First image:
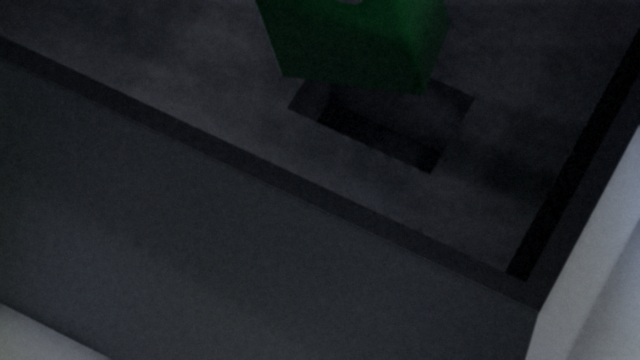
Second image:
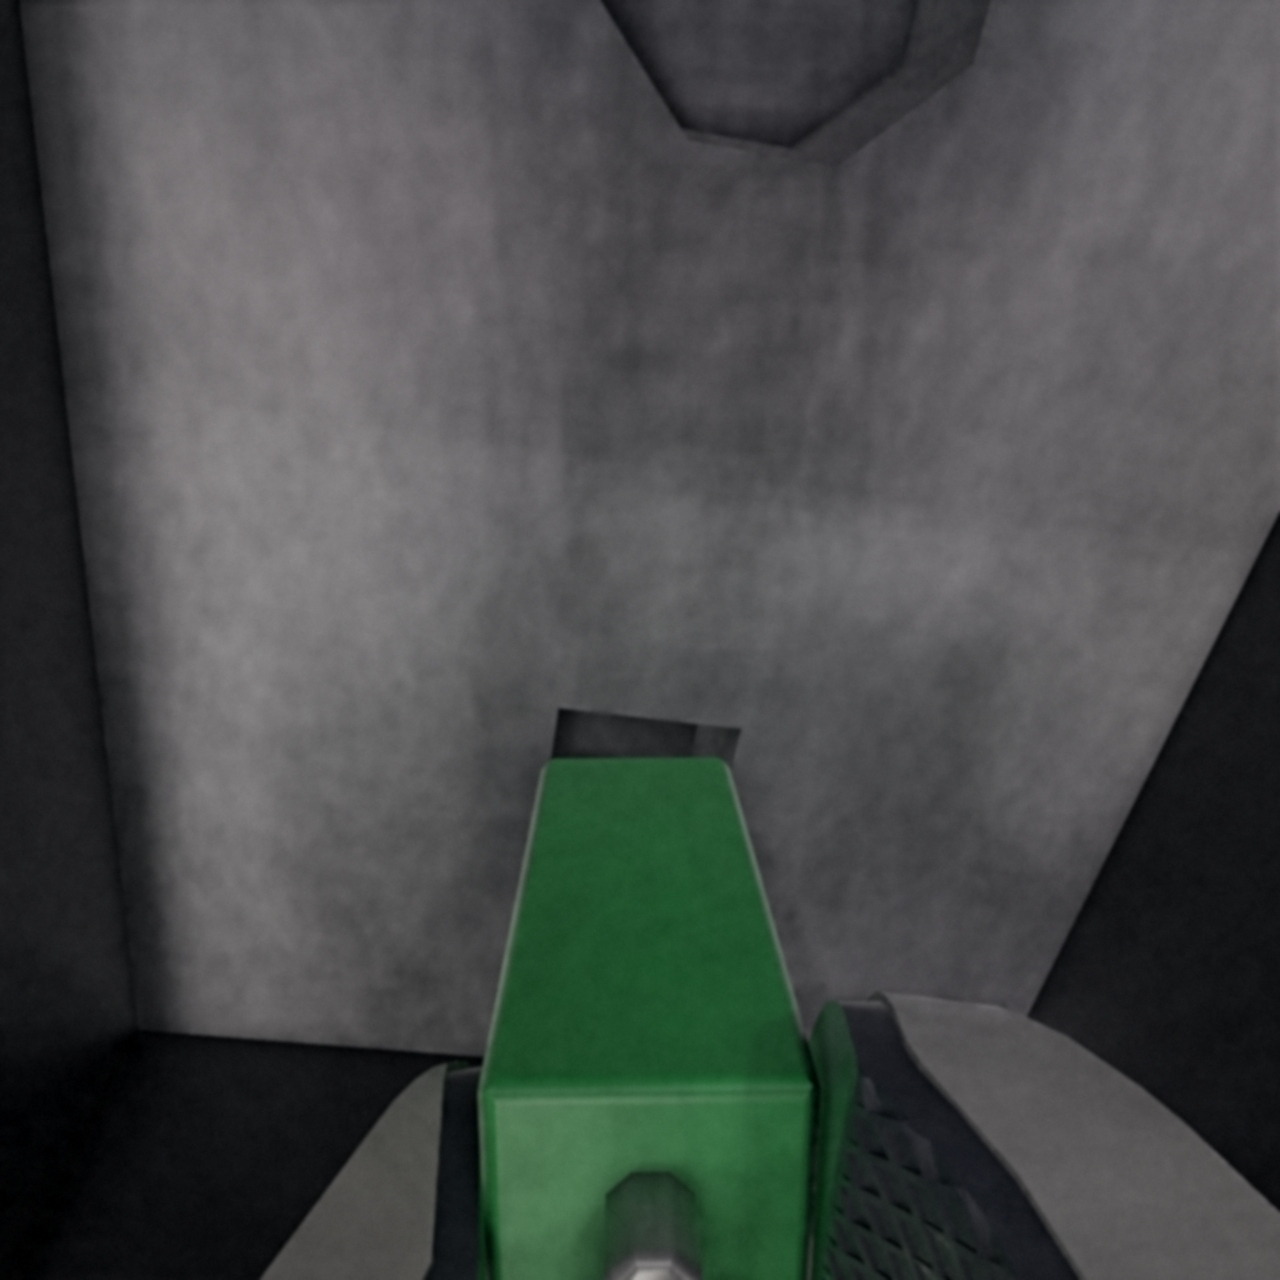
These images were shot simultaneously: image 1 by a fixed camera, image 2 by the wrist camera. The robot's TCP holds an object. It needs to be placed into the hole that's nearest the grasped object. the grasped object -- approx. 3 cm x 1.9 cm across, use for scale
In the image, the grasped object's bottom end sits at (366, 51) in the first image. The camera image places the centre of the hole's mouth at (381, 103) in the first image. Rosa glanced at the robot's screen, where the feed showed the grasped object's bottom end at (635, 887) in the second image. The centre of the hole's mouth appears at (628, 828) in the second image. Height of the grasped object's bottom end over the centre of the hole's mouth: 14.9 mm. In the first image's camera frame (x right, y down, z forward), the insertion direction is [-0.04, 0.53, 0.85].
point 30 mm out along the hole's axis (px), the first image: (392, 12)
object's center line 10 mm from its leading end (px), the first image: (356, 18)
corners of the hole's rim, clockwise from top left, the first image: (334, 33), (476, 97), (430, 175), (285, 108)
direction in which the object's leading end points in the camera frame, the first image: [0.21, 0.58, 0.79]
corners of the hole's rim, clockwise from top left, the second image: (556, 706), (742, 728), (690, 933), (526, 917)
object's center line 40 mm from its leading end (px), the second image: (645, 1177)
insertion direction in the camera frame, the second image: [-0.03, -0.49, 0.87]
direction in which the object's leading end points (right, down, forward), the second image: [-0.02, -0.25, 0.97]
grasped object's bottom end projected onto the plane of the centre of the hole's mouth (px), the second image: (631, 799)
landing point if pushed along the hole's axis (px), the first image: (361, 95)

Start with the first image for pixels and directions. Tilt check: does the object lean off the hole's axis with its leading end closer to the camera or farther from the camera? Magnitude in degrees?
closer, 3°

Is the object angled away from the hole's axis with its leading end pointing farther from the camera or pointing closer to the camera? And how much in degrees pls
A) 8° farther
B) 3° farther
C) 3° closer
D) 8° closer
C

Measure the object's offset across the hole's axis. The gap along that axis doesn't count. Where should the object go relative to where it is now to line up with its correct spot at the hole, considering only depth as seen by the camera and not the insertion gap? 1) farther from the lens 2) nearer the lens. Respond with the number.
2

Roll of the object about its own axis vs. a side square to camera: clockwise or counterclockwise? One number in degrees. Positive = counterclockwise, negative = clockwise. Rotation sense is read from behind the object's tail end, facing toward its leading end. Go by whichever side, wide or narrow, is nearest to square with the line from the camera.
-31

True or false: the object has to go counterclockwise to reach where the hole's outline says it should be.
False.

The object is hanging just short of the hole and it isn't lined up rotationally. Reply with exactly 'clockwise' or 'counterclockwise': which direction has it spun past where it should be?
counterclockwise

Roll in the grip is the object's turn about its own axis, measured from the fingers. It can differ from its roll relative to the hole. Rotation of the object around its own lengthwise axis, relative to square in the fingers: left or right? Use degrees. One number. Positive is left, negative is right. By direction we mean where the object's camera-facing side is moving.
0

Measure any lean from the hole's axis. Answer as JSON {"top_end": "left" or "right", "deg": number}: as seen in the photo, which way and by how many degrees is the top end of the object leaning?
{"top_end": "left", "deg": 15}

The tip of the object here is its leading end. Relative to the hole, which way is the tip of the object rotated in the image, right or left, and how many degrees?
Right, 15 degrees
